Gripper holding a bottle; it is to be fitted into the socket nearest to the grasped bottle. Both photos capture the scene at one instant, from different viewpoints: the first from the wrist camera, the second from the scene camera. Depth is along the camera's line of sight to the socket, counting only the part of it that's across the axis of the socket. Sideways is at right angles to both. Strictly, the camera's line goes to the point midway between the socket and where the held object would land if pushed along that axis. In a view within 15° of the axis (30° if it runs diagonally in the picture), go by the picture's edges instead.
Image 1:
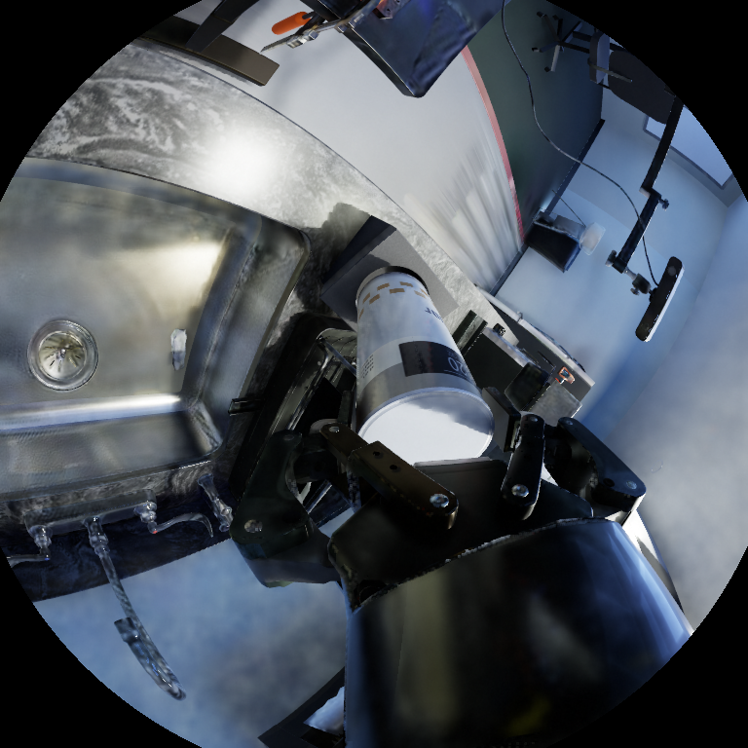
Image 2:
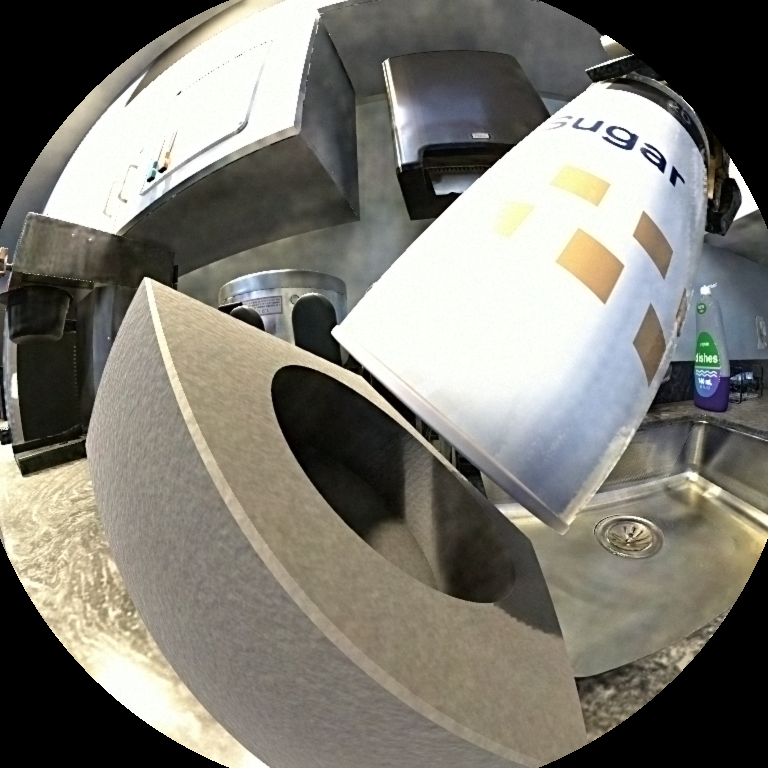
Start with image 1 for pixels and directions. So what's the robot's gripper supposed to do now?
Swing the bottle's rear end 3° nearer to the camera, pivoting on its leading end. Then slide it straight in.
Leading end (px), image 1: (393, 306)
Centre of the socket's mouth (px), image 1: (393, 301)
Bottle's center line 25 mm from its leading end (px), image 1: (396, 316)
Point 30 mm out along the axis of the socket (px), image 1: (396, 312)
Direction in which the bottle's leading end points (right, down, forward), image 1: [-0.04, -0.60, 0.80]
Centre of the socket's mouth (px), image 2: (408, 467)
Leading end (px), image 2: (449, 431)
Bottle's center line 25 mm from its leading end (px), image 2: (510, 356)
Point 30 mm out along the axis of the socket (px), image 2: (488, 380)
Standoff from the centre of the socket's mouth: 13.9 mm
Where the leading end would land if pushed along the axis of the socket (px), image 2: (411, 470)
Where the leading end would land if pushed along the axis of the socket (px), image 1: (392, 301)
